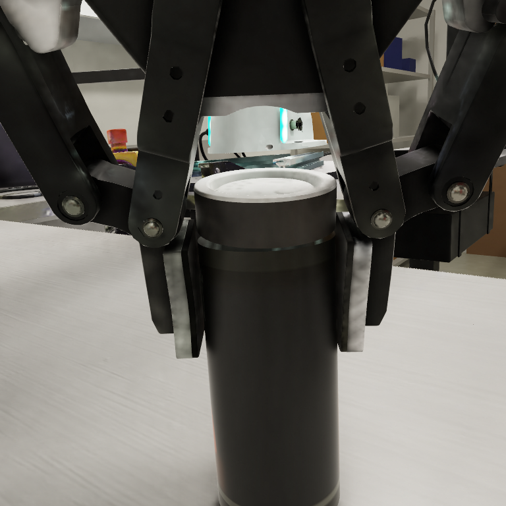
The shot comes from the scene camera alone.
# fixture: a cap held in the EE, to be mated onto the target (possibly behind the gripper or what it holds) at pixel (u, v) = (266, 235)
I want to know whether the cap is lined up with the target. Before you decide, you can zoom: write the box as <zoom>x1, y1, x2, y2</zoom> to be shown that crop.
<zoom>90, 80, 360, 350</zoom>
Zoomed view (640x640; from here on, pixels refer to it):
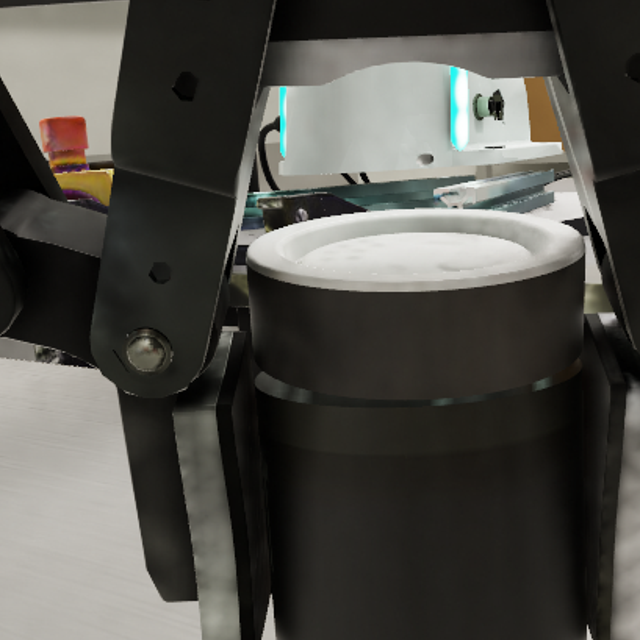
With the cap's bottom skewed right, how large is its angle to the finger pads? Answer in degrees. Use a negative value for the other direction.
0
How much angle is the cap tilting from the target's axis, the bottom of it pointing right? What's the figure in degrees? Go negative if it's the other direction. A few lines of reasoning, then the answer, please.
Bottom at (417, 343)
10 mm back along its center line: (415, 264)
If it were straight, that would be at (413, 263)
The difference has a component of 1.9 px right
At about 8.27 px/mm, that's 1.9 / 8.27 = 0.2 mm
Its top leans asin(0.2 / 10) = 1° that way, so its bottom points left
Answer: -1
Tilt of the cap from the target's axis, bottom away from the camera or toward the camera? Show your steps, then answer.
If it were straight, the cap would be seen about 80° from end-on
It's seen about 73° from end-on
Its top leans 80 - 73 = 7° toward the camera, so its bottom points away from the camera
Answer: away
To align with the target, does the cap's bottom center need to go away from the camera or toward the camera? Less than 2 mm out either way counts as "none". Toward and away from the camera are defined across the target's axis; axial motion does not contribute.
none
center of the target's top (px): (417, 368)
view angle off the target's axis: 78°
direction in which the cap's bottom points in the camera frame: [0.04, 0.93, 0.35]
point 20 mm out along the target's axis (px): (408, 205)
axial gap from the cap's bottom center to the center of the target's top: 3.0 mm
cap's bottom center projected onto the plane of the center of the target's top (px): (418, 367)
